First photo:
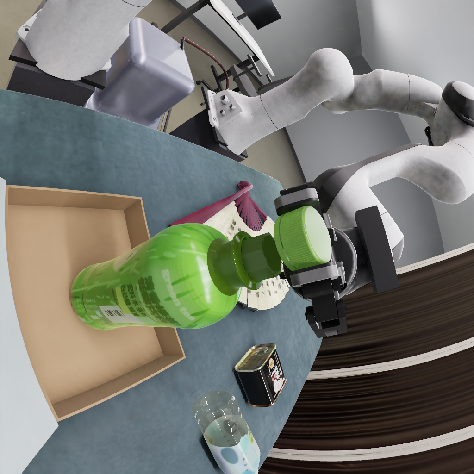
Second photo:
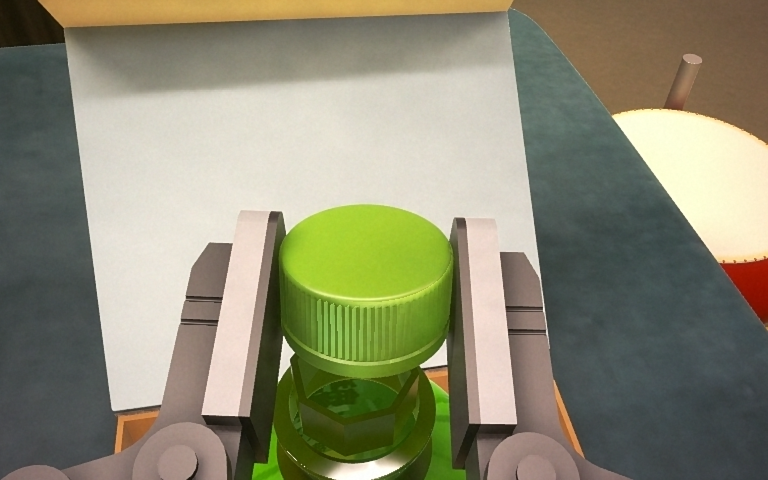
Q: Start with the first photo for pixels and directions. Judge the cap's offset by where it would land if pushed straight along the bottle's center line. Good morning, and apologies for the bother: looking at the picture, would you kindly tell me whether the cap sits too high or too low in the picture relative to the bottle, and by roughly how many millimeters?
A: Too high, by 2.5 mm
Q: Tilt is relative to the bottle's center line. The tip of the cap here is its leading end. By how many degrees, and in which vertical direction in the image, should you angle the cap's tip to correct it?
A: 2° up
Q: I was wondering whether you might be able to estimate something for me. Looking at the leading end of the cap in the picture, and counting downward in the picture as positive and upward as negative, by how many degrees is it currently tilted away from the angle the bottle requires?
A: +2°
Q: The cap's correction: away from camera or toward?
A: Away from the camera.
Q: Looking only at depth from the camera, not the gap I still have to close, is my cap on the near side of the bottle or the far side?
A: It's on the near side.
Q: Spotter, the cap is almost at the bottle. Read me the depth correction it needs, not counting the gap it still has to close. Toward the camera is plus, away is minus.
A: -2.0 mm
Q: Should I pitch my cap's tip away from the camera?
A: No.
